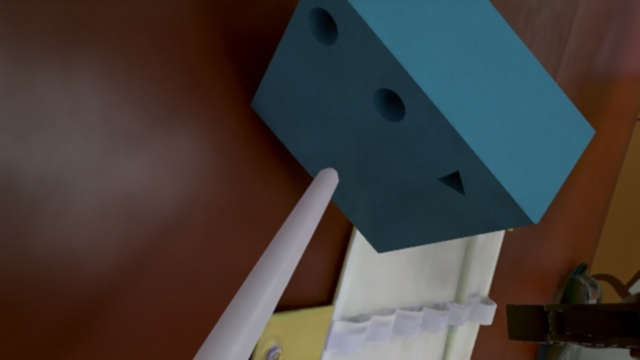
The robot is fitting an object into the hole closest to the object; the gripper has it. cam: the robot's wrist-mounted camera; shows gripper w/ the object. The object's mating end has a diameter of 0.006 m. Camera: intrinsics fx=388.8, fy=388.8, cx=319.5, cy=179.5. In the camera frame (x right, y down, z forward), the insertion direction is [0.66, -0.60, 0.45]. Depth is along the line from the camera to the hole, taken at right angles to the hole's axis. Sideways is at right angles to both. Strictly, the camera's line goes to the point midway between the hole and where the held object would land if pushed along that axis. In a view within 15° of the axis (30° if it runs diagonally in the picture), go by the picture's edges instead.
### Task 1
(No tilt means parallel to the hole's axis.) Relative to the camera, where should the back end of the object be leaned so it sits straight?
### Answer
Away from the camera

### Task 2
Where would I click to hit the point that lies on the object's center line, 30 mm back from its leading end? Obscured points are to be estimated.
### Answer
(256, 299)

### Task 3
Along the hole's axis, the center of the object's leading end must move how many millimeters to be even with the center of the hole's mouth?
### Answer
21.6 mm

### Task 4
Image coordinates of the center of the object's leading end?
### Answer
(331, 172)

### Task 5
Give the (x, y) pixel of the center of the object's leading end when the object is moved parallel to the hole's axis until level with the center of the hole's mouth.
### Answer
(392, 117)

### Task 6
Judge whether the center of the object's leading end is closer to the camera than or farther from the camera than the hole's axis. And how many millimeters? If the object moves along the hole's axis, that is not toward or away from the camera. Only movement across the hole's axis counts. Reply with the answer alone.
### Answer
farther, 1.9 mm

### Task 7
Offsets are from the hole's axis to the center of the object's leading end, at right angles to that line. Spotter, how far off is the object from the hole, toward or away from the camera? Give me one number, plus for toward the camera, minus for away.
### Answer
-1.9 mm

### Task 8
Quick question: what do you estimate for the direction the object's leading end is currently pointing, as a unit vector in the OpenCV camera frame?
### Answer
[0.43, -0.71, 0.56]

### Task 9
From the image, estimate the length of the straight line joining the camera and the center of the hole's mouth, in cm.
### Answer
9.2 cm

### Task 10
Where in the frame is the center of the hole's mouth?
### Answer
(388, 105)

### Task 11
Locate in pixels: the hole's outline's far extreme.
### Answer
(379, 114)

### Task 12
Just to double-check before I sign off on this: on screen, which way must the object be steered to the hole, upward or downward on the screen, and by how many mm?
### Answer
Upward, 2.6 mm

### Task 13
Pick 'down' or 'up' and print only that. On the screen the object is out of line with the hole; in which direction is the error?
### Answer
down

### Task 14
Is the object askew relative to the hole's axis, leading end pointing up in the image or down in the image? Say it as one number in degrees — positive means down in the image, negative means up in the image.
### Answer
-14
